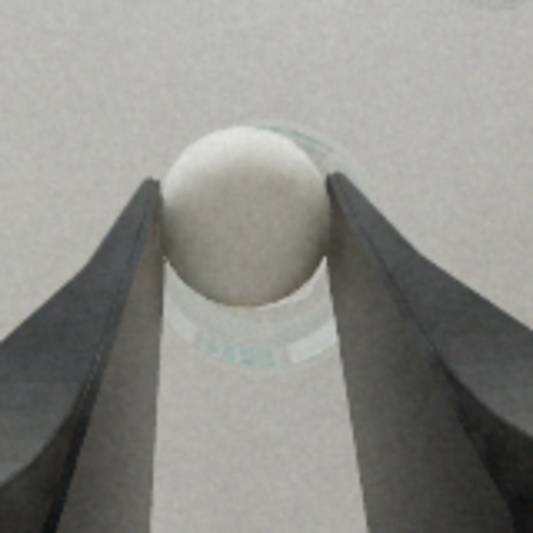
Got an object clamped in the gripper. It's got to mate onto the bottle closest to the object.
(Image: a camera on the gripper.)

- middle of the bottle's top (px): (271,250)
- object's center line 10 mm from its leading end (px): (246,226)
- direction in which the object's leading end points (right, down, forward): [-0.05, -0.12, 0.99]
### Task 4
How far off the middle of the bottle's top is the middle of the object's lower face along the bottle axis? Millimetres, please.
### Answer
Hard to tell when looking along the axis: probably 16 to 35 mm. A side view would settle it.
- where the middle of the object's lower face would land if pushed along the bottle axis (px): (243,212)
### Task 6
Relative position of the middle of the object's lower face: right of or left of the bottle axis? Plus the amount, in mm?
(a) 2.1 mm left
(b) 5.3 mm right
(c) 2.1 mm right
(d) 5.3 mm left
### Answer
d
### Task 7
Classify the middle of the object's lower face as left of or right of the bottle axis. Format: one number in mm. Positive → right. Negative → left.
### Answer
-5.3
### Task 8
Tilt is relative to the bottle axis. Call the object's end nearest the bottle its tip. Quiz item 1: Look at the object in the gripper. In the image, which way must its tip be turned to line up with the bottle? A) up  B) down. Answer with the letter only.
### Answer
B
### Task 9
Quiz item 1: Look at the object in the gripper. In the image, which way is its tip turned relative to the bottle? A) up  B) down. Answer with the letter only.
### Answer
A
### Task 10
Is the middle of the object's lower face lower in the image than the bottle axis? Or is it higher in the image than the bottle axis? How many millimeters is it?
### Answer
7.4 mm higher
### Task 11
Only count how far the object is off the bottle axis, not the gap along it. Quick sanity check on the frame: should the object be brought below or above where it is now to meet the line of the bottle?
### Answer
Below
